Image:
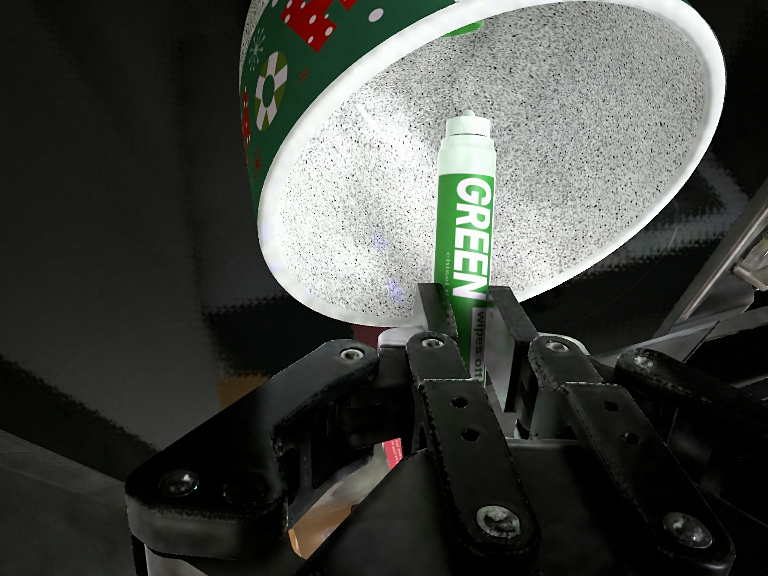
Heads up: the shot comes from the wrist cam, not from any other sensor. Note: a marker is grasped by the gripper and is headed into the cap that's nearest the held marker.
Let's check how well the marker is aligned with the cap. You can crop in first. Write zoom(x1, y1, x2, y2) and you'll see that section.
zoom(290, 0, 670, 380)
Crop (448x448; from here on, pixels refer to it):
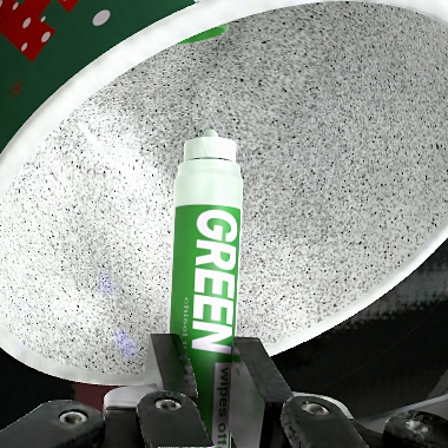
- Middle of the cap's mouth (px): (196,35)
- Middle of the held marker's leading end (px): (210,129)
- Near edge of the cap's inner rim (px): (196,29)
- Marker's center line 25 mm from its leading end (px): (206,225)
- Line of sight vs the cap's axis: 79°
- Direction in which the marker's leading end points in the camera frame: [0.04, -1.00, -0.03]
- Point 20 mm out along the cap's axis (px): (207,117)
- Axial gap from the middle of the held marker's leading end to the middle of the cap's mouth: 23.2 mm
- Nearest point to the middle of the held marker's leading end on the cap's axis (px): (209,129)
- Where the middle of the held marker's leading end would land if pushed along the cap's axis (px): (198,35)
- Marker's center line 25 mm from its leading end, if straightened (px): (223,225)
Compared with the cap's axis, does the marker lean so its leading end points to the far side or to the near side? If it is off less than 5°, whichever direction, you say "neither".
Far side
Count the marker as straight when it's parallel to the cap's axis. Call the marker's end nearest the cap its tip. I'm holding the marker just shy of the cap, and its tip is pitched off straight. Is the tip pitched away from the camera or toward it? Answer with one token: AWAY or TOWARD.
AWAY
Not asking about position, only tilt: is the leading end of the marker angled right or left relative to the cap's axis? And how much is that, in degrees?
10° right
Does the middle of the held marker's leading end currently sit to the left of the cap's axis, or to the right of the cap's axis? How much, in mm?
0.4 mm right
